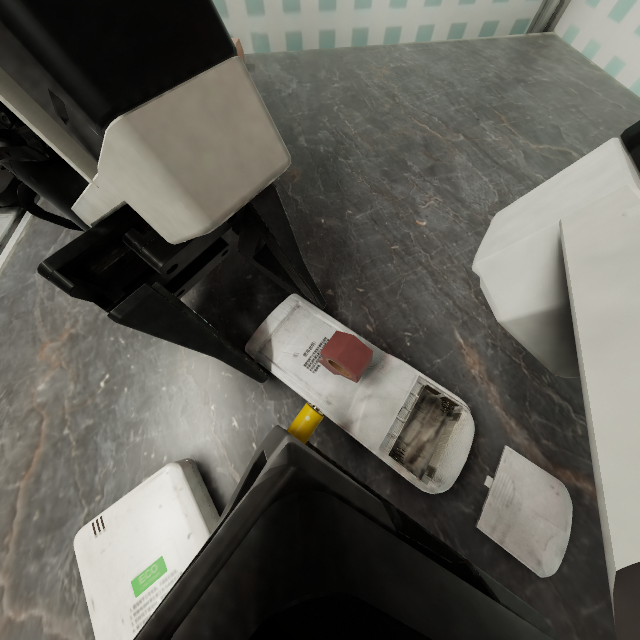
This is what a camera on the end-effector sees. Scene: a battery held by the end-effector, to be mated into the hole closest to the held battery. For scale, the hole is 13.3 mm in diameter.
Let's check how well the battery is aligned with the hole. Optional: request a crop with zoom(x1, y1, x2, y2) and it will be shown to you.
zoom(270, 340, 400, 470)
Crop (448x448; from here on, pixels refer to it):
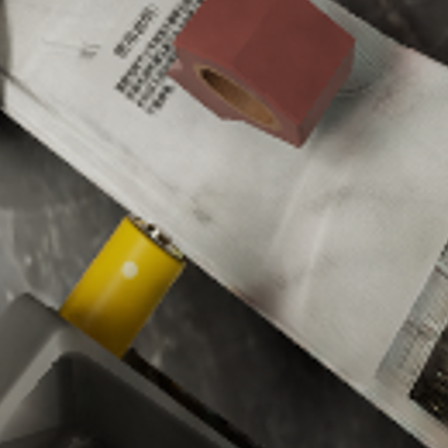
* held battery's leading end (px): (162, 230)
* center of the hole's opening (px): (236, 97)
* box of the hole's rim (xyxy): [200, 69, 274, 124]
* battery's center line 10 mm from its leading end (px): (117, 294)
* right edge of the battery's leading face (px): (192, 254)
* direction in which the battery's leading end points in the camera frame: [0.60, -0.78, 0.17]
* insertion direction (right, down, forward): [0.59, -0.74, 0.32]
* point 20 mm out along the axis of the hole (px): (156, 212)
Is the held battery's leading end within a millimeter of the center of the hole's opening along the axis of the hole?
no
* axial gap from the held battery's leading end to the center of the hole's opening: 21.4 mm
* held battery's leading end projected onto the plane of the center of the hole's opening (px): (251, 100)
